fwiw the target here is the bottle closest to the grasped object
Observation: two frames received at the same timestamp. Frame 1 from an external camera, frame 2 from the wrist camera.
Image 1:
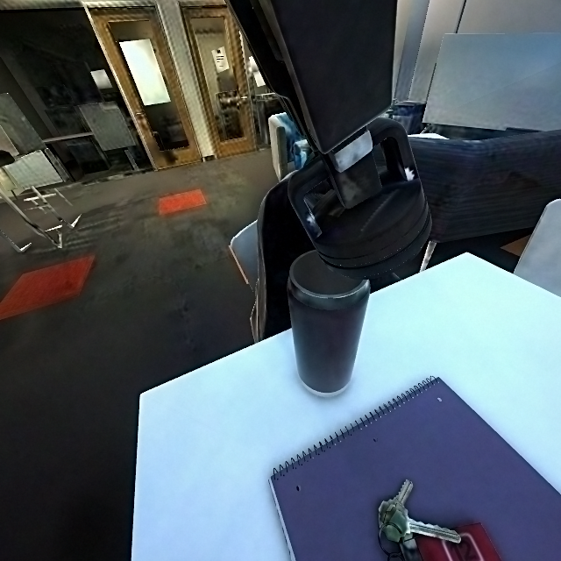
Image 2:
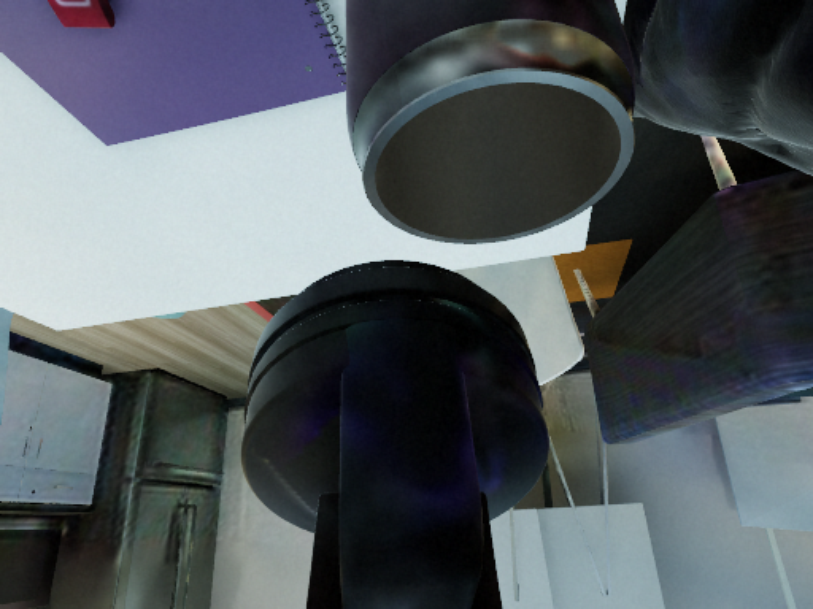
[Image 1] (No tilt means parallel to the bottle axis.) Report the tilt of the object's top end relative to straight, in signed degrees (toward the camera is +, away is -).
+12°
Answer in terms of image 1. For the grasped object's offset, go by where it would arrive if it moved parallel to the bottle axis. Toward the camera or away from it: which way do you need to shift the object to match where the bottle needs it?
Away
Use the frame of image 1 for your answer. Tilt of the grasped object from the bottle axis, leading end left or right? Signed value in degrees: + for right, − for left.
24
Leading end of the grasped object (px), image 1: (372,242)
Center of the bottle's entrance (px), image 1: (327,269)
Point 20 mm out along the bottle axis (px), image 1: (328,253)
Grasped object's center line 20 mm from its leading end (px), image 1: (364,223)
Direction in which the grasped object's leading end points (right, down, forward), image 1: [0.54, 0.57, 0.61]
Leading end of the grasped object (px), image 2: (392,357)
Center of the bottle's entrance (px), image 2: (494,177)
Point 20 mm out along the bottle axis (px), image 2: (503,235)
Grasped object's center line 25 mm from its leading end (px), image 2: (395,426)
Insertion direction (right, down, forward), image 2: [-0.05, -0.91, 0.41]
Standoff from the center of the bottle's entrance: 46.6 mm
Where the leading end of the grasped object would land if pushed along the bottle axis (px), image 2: (386,223)
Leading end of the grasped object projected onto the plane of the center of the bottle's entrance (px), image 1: (363,286)
